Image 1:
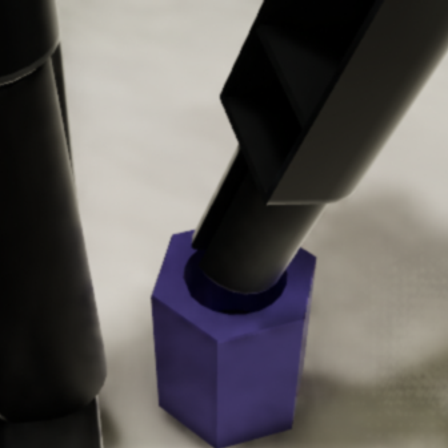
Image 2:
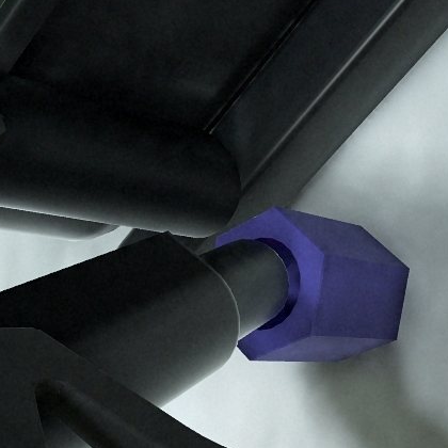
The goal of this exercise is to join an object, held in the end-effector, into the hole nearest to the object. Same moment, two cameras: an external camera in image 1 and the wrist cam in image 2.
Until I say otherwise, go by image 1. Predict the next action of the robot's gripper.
Tilt the object's tail end 20 degrees left, pivoting on its leading end. Move the object 1 mm toward the camera. Then slide it straight in.

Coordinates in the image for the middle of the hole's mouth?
(235, 275)

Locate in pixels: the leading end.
(235, 257)

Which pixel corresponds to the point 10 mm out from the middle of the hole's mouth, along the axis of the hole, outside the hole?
(236, 244)

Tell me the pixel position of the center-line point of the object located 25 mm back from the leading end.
(279, 181)

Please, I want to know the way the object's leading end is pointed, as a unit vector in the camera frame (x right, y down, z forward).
[-0.36, 0.58, 0.73]

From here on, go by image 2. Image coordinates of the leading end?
(251, 280)

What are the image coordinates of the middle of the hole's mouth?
(261, 283)

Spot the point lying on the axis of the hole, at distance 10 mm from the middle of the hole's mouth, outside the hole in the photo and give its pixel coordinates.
(237, 280)

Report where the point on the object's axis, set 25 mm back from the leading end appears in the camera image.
(202, 306)

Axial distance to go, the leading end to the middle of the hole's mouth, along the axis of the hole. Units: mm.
5 mm

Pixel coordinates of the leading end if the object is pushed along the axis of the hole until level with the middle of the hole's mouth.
(263, 281)

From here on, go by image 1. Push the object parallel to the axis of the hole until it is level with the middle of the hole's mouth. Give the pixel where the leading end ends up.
(234, 272)

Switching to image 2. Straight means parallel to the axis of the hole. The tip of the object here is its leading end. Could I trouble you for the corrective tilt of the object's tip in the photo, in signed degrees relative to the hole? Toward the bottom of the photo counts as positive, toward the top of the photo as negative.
+17°
